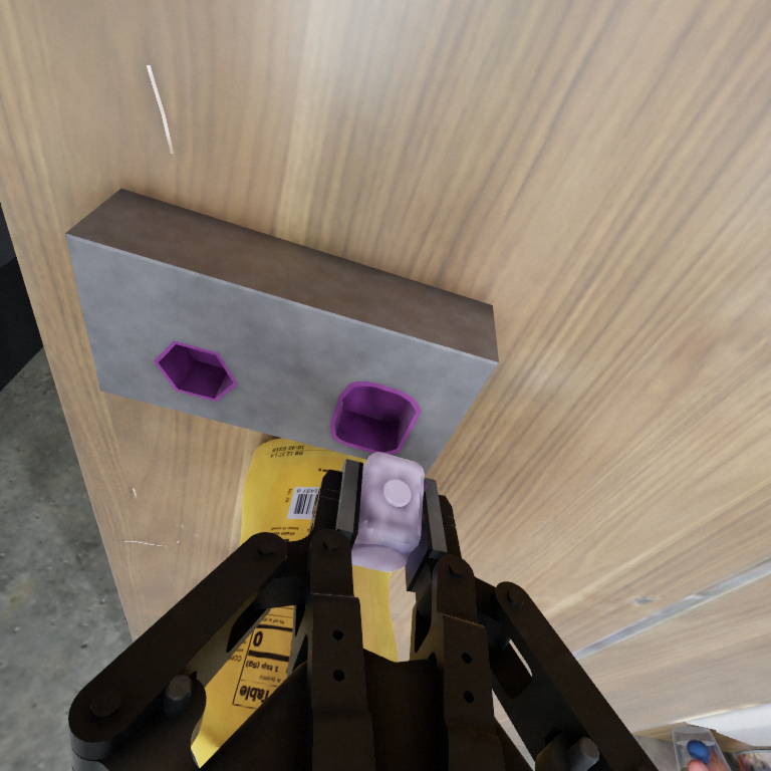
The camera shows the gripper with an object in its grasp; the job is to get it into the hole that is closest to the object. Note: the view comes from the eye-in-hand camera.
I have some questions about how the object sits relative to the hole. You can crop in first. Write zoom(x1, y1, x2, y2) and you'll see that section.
zoom(260, 330, 510, 580)
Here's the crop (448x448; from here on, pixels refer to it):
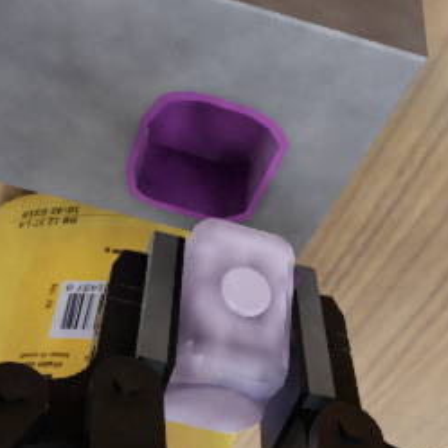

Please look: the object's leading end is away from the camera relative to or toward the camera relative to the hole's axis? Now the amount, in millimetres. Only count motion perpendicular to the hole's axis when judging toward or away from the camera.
1.9 mm away

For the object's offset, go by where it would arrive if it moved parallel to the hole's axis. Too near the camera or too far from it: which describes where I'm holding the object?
Too far from it.

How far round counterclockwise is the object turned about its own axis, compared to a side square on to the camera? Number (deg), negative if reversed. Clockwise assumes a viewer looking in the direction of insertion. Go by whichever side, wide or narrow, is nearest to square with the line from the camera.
-14

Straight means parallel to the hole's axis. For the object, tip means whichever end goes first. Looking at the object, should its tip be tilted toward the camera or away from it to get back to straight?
away

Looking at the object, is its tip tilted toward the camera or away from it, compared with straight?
toward

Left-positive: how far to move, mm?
8.7 mm

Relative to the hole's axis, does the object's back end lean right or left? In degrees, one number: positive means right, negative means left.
0
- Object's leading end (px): [228, 256]
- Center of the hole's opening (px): [202, 162]
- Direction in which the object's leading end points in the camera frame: [0.10, -0.74, 0.66]
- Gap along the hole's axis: 24.3 mm
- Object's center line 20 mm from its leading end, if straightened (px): [218, 339]
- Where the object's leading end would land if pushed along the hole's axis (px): [238, 172]
